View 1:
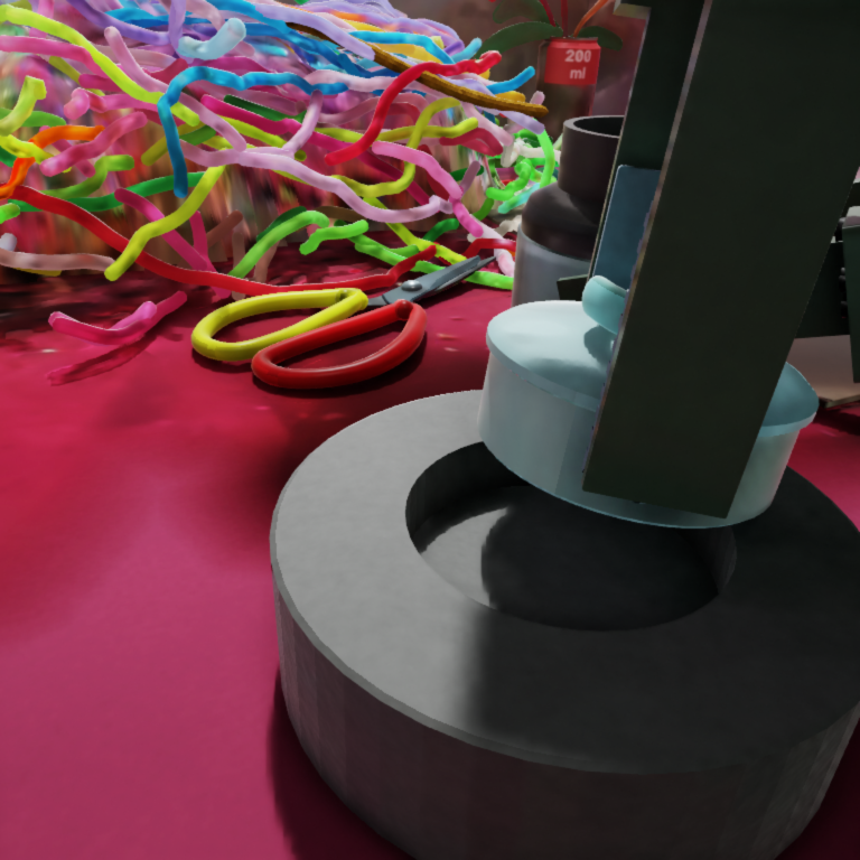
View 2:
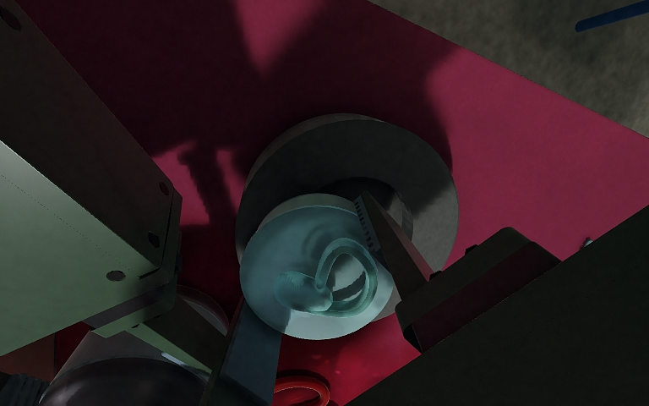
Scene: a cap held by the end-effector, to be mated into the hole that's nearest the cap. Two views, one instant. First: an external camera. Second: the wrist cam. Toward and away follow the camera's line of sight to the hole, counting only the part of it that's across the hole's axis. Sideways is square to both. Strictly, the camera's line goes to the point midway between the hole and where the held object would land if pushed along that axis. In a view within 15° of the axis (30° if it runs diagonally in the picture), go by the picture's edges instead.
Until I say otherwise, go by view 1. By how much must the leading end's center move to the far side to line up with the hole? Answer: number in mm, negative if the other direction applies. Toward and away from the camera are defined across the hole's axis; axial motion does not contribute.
-18.1

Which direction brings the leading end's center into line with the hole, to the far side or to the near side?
near side

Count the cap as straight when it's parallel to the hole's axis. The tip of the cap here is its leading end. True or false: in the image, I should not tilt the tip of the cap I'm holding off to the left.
True

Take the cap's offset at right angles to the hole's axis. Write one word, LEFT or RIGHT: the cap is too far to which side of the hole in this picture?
RIGHT

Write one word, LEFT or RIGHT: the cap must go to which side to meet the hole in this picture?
LEFT

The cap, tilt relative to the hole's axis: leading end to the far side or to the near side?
near side

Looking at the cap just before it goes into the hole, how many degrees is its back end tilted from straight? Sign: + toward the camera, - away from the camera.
-6°
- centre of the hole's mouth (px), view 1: [566, 515]
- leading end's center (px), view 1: [620, 450]
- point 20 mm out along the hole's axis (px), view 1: [579, 430]
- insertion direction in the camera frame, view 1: [-0.03, 0.87, 0.49]
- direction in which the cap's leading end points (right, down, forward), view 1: [-0.15, 0.90, 0.42]
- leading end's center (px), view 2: [317, 253]
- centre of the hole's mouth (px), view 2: [353, 237]
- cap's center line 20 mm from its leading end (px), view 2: [317, 276]
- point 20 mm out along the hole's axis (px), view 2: [363, 257]
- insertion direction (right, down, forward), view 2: [-0.16, -0.36, 0.92]
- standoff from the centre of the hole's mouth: 6.9 mm
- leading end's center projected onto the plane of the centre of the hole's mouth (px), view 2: [315, 246]
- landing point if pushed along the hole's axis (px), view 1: [615, 476]

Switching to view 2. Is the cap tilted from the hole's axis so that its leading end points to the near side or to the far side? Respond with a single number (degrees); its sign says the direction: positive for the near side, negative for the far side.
-3

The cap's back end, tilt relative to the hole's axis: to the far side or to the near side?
near side
